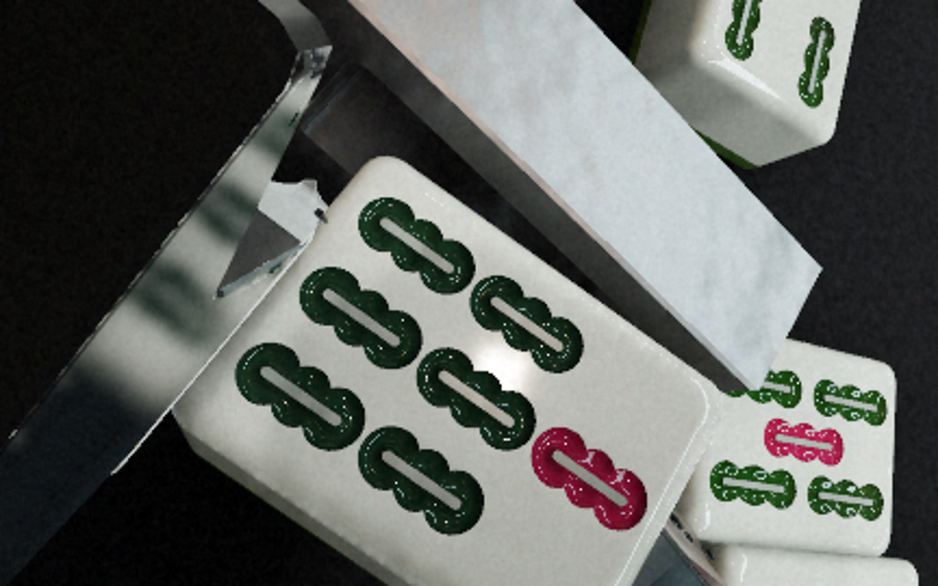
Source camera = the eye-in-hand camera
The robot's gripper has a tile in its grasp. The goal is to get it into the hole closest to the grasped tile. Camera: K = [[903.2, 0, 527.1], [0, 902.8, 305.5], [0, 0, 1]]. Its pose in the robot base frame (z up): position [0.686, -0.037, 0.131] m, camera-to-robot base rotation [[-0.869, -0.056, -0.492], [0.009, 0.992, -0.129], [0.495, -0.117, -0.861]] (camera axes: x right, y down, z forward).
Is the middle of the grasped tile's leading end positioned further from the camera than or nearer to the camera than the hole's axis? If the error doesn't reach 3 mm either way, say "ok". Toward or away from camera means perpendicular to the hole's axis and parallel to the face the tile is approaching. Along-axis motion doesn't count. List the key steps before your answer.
Leading end at (534, 299), hole at (466, 226)
Gap along the axis ≈ 5.9 mm
Pushed straight in, it lands at (561, 260)
Its miss has a component of 28.0 px nearer to the camera
Scale that way ≈ 3.78 px/mm
Offset = 28.0 / 3.78 = 7.4 mm
Answer: Nearer
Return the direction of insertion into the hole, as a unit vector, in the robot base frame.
[-0.60, -0.80, 0.00]
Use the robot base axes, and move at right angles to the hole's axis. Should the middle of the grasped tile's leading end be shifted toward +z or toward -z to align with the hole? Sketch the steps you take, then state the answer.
Move to the right ≈ -11.3 mm, along [-0.77, 0.58, 0.29]
Move further from the camera ≈ 7.4 mm, along [-0.23, 0.17, -0.96]
z: -11.3 × 0.29 + 7.4 × -0.96 = -10.4 mm
Answer: -z
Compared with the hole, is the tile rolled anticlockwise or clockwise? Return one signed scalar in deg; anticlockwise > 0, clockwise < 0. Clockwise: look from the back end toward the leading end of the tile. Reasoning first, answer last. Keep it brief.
Across its leading end, its midline runs from (373, 183) to (692, 411)
Matched to the hole, that would run from (387, 164) to (664, 416)
So it's rolled about 16° anticlockwise
Answer: 16
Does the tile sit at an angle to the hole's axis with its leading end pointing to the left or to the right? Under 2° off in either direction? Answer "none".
none
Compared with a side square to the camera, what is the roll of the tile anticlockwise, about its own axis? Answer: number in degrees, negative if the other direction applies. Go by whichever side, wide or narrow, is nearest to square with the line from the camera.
-3
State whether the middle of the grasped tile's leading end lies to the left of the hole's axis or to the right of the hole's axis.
Right
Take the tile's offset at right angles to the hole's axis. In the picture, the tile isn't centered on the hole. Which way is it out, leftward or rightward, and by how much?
Rightward, 11.3 mm
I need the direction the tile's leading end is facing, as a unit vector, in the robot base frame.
[-0.60, -0.80, 0.01]
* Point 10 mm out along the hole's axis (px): (419, 288)
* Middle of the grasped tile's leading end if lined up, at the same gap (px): (439, 262)
